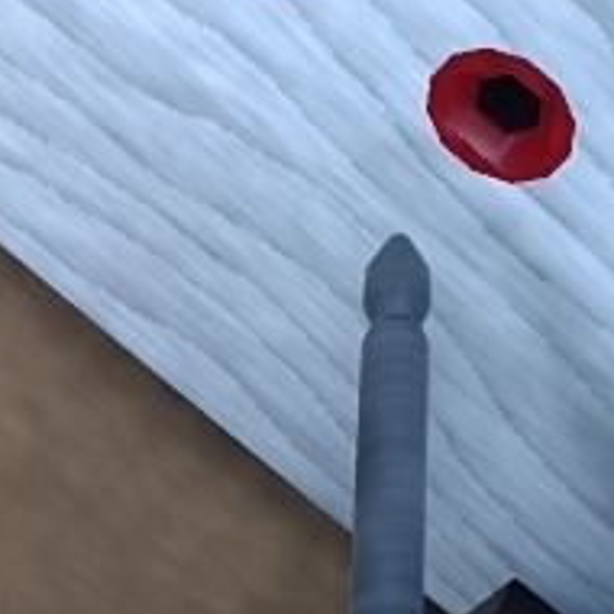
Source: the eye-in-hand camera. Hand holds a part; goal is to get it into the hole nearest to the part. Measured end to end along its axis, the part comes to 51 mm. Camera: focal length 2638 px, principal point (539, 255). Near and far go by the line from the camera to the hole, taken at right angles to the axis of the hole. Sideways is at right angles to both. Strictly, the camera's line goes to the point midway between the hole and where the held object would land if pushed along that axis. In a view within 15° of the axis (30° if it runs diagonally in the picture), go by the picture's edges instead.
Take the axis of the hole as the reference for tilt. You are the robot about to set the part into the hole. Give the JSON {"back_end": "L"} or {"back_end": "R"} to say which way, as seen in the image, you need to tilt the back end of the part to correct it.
{"back_end": "L"}
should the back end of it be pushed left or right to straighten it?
left
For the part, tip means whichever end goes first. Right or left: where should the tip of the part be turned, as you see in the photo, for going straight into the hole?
right
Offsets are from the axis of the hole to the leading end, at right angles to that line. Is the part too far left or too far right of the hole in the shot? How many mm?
Left, 1.0 mm
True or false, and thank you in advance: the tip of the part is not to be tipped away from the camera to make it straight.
False
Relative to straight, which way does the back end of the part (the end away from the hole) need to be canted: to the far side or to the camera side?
Camera side
